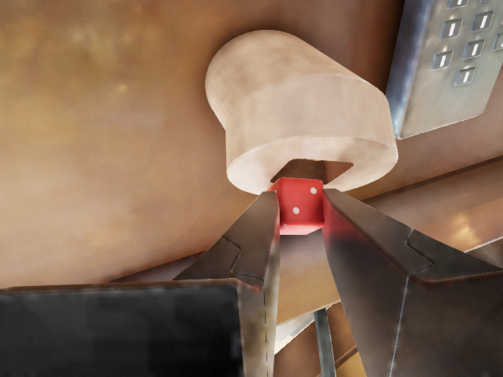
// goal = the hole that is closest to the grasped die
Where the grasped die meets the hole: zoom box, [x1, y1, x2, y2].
[180, 60, 390, 270]
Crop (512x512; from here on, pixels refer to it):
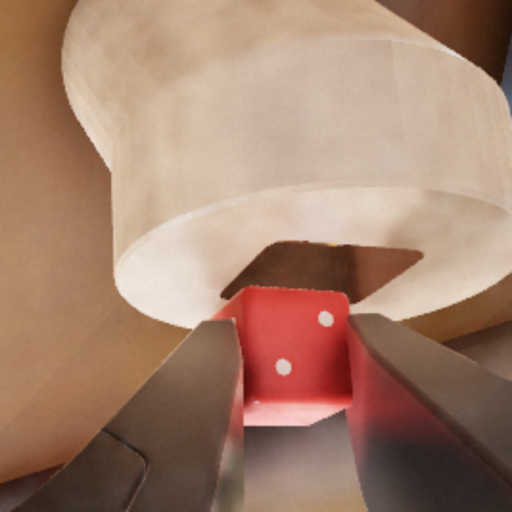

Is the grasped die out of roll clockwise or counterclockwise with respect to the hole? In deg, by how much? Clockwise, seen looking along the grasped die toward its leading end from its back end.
2 deg clockwise

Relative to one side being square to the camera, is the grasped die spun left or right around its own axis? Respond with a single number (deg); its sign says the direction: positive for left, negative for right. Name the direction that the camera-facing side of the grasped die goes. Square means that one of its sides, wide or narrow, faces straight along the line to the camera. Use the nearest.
-26

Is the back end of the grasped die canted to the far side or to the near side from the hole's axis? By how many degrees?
0 deg

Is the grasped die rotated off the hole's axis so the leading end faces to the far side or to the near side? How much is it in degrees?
0 deg

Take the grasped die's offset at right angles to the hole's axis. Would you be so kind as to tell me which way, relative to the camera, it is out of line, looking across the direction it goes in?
Away from the camera

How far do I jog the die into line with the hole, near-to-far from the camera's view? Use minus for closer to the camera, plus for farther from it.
-6.3 mm

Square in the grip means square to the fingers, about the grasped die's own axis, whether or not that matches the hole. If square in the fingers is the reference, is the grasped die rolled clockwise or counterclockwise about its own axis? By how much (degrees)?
20 deg clockwise
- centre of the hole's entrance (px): (317, 276)
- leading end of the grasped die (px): (274, 303)
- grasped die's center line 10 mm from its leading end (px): (281, 382)
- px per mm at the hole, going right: 8.7
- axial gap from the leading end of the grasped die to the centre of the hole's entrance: 0.7 mm
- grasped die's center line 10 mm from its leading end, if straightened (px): (281, 382)
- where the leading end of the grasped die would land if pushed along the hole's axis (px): (274, 298)
